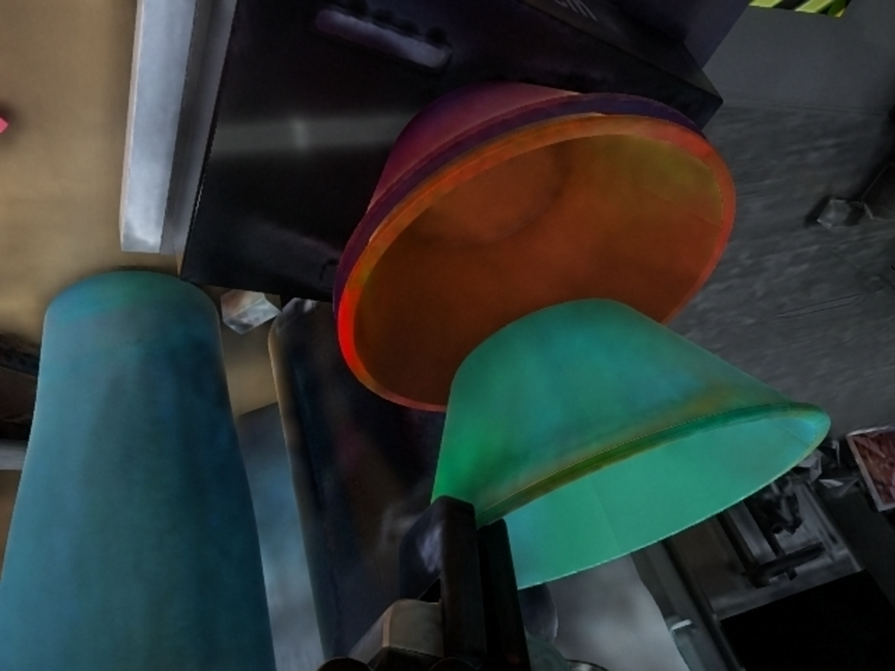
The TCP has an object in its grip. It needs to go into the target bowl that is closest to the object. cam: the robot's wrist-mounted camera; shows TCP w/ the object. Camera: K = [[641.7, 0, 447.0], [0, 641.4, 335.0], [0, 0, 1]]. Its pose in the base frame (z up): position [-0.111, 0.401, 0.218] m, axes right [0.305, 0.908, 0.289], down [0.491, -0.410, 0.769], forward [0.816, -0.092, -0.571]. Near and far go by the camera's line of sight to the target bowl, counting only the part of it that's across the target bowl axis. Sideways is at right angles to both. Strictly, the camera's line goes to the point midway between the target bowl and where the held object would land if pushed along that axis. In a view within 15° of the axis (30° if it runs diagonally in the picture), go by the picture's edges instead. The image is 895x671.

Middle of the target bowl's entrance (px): [542, 298]
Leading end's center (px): [543, 356]
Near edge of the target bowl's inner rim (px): [483, 169]
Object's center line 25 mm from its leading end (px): [574, 424]
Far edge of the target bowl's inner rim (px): [577, 377]
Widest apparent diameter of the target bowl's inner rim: 396 px
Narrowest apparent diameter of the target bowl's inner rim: 225 px
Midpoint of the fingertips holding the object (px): [452, 527]
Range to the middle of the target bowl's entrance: 19.2 cm
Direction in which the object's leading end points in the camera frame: [-0.30, -0.80, 0.52]
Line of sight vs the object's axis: 64.0 deg
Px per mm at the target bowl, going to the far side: 1.9
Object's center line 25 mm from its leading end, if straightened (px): [574, 421]
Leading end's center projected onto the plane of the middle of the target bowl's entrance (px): [538, 347]

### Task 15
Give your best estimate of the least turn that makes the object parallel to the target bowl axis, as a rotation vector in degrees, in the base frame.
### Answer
[0, -4, 0]

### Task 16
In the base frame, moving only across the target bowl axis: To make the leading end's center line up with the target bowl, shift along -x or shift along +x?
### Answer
-x

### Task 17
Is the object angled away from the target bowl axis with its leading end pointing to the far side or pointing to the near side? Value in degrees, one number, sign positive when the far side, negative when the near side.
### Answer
-3.7

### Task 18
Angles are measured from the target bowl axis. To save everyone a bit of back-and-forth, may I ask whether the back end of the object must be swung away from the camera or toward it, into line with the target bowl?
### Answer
Toward

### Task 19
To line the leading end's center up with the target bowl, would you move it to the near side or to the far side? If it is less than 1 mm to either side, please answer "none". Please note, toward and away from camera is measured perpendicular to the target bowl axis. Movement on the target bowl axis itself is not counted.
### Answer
Near side

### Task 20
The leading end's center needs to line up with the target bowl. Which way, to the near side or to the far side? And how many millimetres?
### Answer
24.7 mm to the near side

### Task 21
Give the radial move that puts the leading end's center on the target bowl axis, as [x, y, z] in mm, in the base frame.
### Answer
[-25.1, 6.3, 0.0]
